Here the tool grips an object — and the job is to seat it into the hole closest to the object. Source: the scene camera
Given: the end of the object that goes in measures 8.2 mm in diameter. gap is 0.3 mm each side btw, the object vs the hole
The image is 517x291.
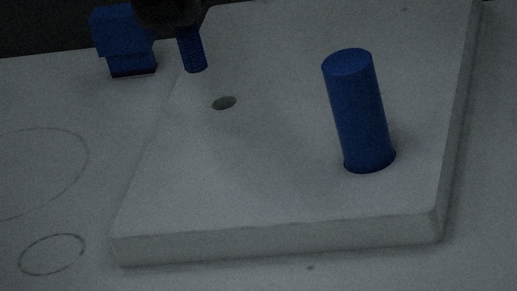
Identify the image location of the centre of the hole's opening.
(223, 102)
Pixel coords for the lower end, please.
(196, 67)
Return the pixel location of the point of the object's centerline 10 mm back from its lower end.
(189, 42)
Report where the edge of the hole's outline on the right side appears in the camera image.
(236, 99)
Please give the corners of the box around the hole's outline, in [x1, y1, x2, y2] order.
[211, 95, 236, 109]
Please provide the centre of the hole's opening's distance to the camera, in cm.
58.0 cm
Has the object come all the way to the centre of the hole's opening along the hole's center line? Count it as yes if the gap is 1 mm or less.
No
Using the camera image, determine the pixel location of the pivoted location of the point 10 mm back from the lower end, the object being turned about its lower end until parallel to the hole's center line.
(188, 42)
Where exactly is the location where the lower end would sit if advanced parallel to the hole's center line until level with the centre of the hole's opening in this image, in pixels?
(210, 113)
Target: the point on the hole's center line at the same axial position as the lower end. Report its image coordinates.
(210, 57)
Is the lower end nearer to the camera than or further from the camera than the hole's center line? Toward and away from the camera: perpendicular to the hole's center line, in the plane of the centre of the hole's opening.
Nearer
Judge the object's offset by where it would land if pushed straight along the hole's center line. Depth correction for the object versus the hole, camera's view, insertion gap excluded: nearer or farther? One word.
farther
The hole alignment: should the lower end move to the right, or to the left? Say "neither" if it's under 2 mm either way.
Right
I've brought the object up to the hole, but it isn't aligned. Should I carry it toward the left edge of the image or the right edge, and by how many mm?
The right edge, 5.7 mm
